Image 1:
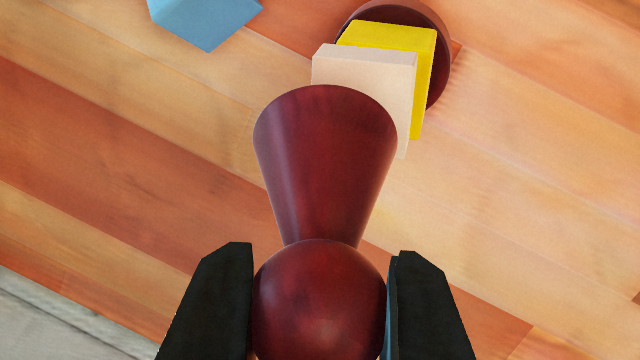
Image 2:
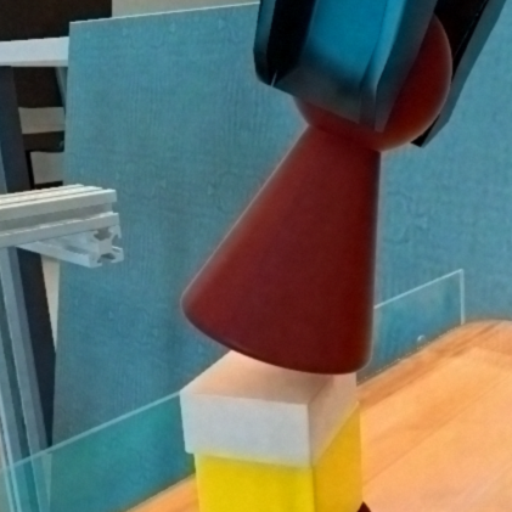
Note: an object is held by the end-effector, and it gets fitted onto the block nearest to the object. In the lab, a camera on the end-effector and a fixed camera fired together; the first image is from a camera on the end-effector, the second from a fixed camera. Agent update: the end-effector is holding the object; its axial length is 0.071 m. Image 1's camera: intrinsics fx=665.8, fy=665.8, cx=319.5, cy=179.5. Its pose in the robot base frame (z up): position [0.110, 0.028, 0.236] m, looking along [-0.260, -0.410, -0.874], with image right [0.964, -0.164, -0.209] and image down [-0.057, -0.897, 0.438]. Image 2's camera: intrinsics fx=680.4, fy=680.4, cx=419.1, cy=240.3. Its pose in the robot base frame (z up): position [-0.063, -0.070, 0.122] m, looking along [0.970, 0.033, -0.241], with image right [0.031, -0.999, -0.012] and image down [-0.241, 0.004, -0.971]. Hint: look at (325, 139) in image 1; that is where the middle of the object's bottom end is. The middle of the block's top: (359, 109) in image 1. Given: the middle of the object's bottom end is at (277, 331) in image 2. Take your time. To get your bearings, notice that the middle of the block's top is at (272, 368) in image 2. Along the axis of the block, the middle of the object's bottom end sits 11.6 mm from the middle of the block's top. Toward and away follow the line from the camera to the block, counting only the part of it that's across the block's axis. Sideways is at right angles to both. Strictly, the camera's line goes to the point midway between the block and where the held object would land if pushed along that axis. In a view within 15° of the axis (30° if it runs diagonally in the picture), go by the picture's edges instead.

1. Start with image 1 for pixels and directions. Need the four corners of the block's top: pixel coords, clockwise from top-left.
(311, 55), (415, 65), (404, 161), (308, 149)
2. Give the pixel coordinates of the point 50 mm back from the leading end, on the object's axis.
(320, 293)
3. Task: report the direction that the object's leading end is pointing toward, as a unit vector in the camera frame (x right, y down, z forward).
[0.03, -0.72, 0.69]
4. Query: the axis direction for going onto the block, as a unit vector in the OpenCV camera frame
[0.21, -0.44, 0.87]
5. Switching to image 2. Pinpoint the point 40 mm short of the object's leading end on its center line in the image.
(344, 144)
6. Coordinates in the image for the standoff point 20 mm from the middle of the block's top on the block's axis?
(266, 280)
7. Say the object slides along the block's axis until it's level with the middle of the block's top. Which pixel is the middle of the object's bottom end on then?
(280, 384)
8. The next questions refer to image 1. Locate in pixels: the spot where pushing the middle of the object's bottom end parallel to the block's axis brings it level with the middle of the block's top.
(333, 123)
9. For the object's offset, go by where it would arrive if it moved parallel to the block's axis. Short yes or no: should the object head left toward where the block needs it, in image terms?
No
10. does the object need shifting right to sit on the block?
yes
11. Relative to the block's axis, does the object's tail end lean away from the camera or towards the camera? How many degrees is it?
away, 15°
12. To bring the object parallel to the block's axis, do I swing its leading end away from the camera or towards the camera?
away
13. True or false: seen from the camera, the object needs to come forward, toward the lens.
True
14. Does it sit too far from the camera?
Yes.
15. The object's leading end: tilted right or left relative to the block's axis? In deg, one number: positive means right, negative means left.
-17
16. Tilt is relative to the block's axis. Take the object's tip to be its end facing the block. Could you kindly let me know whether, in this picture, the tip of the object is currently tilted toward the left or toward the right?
The tip is tilted toward the left.
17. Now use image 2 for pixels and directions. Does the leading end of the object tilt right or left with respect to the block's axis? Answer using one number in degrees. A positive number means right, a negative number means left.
-22
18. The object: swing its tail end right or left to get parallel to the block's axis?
left
